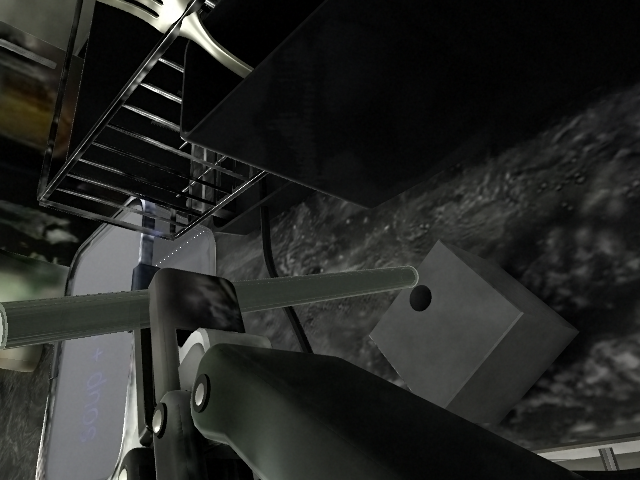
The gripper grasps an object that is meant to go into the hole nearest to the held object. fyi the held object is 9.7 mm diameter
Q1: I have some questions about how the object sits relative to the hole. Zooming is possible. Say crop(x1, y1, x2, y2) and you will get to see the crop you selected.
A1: crop(340, 250, 460, 370)
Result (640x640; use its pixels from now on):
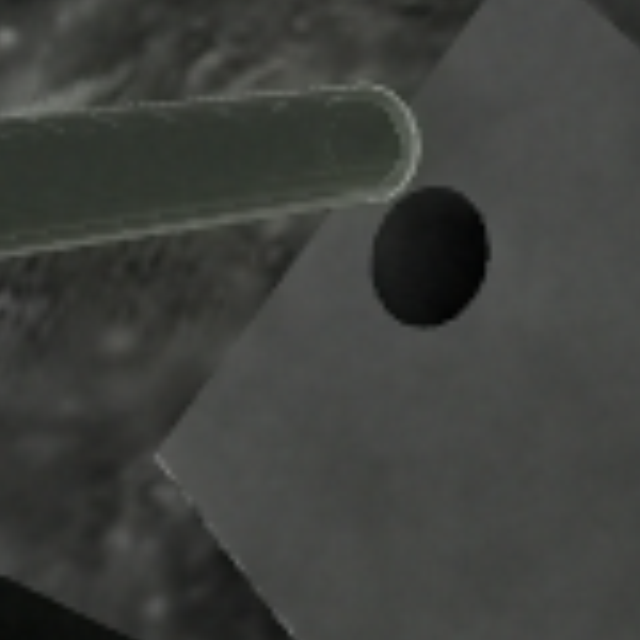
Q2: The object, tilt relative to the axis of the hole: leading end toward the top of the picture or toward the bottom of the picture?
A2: up
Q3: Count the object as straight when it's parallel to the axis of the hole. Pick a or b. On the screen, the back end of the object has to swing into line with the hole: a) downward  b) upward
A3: b
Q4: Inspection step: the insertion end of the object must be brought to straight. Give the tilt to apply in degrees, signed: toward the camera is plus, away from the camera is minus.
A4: 11°
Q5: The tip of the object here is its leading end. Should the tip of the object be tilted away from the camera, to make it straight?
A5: No
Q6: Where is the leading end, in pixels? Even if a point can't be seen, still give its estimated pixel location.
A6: (367, 143)
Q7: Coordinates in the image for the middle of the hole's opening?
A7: (428, 256)
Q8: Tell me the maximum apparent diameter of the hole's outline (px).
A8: 143 px
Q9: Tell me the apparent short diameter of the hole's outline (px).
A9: 115 px
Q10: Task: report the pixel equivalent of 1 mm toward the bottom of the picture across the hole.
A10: 11.7
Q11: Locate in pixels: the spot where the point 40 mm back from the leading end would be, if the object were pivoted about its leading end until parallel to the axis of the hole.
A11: (32, 31)
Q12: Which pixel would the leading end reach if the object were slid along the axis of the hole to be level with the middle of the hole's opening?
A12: (444, 168)
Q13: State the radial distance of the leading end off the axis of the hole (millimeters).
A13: 7.7 mm
